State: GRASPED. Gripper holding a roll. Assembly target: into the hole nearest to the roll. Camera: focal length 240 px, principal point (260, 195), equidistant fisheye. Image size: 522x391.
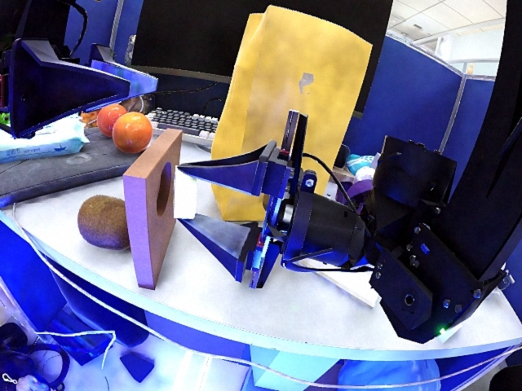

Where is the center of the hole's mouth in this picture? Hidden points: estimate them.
(164, 189)
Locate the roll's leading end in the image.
(173, 191)
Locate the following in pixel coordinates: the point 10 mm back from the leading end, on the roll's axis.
(184, 192)
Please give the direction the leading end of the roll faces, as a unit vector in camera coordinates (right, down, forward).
[-0.92, -0.03, -0.38]
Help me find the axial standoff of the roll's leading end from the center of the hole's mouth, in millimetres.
8.8
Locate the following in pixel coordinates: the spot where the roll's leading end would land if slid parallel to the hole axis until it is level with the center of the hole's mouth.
(164, 190)
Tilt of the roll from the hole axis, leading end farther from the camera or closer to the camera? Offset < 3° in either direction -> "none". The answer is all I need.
closer
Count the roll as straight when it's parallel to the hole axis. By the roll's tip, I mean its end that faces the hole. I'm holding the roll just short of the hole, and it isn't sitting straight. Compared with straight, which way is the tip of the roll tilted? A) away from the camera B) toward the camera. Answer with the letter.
B
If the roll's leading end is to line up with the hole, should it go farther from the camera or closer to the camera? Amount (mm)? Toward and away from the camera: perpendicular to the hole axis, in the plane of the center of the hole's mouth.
Unclear from this view: somewhere between 10.0 mm closer and 7.0 mm farther. A closer look or another angle would help.
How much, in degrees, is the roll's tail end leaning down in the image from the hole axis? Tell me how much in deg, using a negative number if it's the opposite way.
-7
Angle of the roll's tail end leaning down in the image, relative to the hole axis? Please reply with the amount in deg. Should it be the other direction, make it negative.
-7
